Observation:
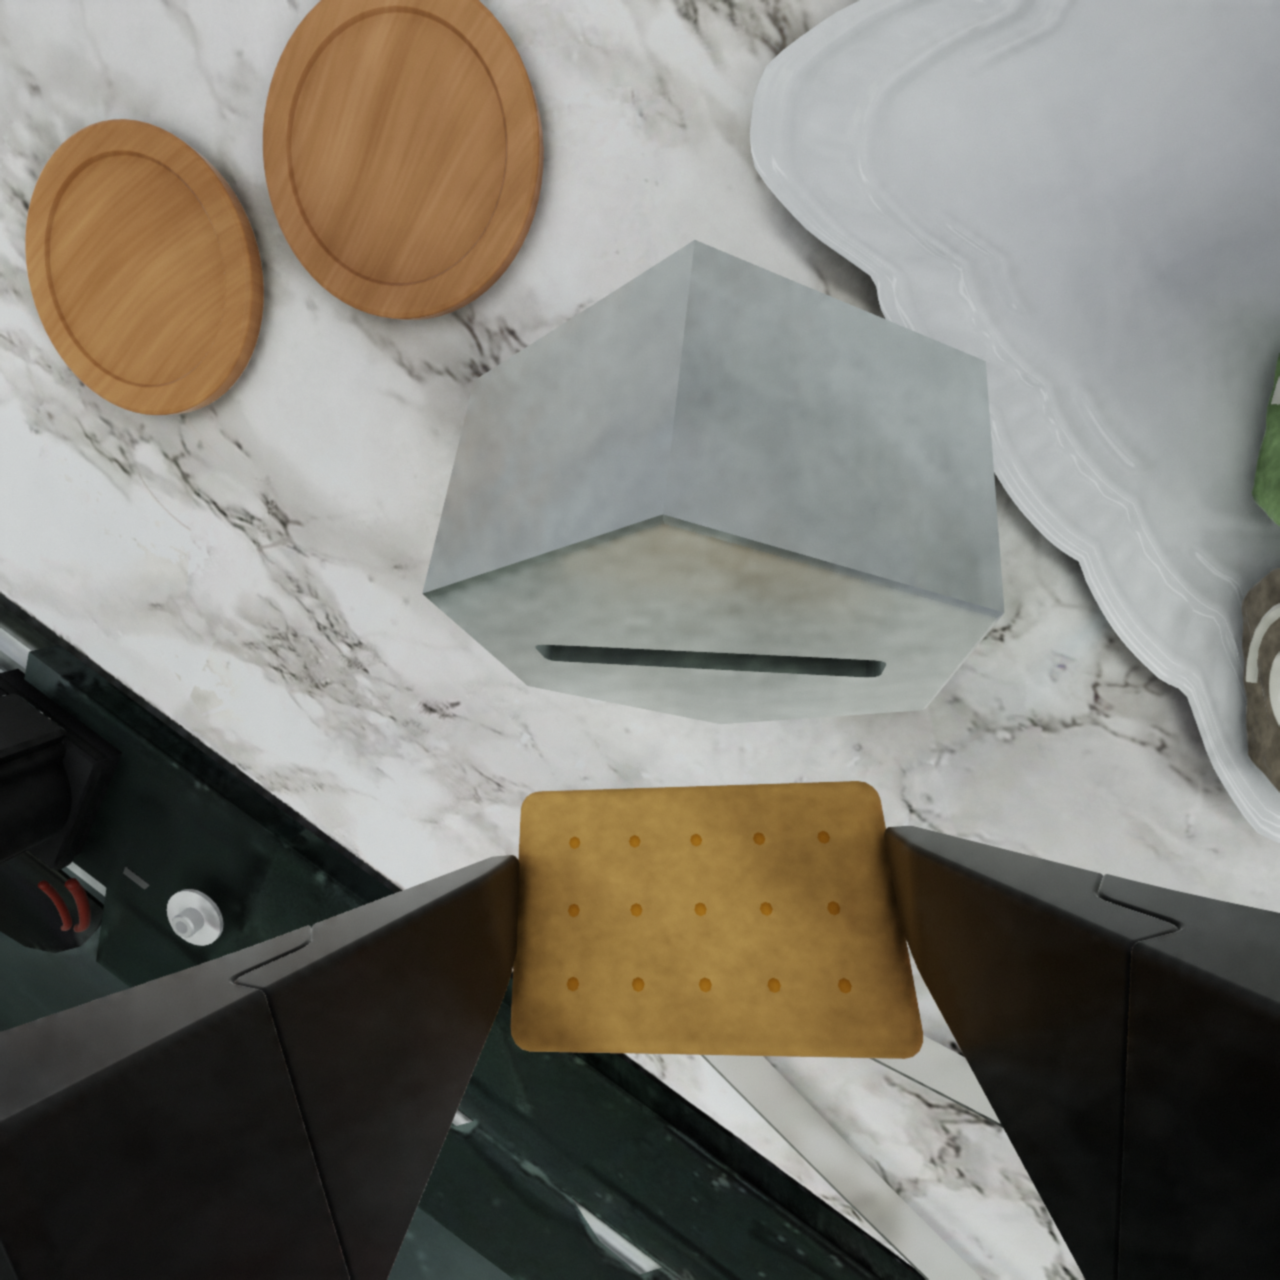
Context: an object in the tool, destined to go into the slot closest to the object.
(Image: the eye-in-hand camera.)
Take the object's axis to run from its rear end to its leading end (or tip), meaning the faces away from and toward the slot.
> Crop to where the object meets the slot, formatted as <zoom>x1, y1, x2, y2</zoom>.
<zoom>580, 580, 1190, 1190</zoom>
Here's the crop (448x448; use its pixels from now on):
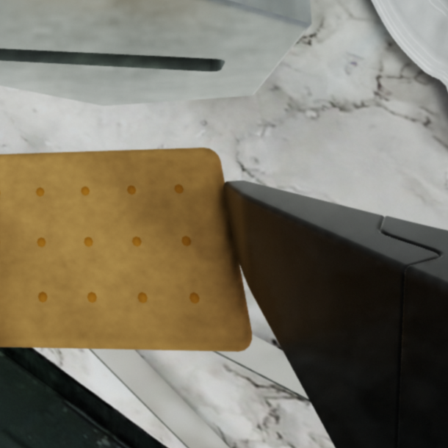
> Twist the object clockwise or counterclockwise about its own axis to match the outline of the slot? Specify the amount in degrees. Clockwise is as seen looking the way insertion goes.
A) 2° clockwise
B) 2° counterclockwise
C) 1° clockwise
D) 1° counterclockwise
B
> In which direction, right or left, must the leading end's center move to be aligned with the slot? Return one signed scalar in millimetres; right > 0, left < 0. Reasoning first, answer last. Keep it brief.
Leading end at [84, 153], slot at [90, 59]
Gap along the axis ≈ 21.5 mm
Pushed straight in, it lands at [91, 62]
Its miss has a component of 1.9 px right
Scale that way ≈ 4.24 px/mm
Offset = 1.9 / 4.24 = 0.4 mm
Answer: -0.4
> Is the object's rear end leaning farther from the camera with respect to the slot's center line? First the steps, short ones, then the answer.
Leading end at [84, 153]
30 mm back along its center line: [89, 304]
If it were straight, that would be at [71, 301]
The difference has a component of 1.7 px closer to the camera
At about 0.72 px/mm, that's 1.7 / 0.72 = 2.4 mm
Its rear end leans asin(2.4 / 30) = 5° that way, so its leading end points farther from the camera
Answer: No
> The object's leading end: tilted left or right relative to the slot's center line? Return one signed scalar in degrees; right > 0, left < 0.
-7
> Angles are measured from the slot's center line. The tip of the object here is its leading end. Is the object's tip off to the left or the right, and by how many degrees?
The left, 7°
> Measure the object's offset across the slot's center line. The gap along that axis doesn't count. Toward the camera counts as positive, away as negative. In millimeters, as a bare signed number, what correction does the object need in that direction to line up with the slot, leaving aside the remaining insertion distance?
2.5
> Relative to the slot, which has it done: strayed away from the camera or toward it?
away
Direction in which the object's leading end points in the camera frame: [0.00, -0.91, 0.42]
